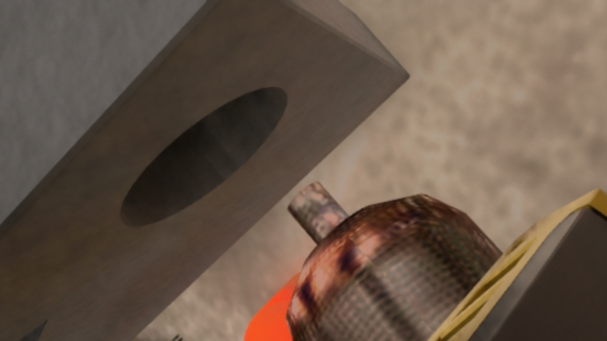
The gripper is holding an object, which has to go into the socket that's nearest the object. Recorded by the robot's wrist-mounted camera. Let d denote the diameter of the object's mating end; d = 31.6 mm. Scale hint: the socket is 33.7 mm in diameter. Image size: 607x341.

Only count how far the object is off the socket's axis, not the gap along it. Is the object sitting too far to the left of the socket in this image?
No

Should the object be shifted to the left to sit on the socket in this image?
Yes

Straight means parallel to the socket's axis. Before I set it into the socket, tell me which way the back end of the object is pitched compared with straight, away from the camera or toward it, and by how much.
Toward the camera by 6°
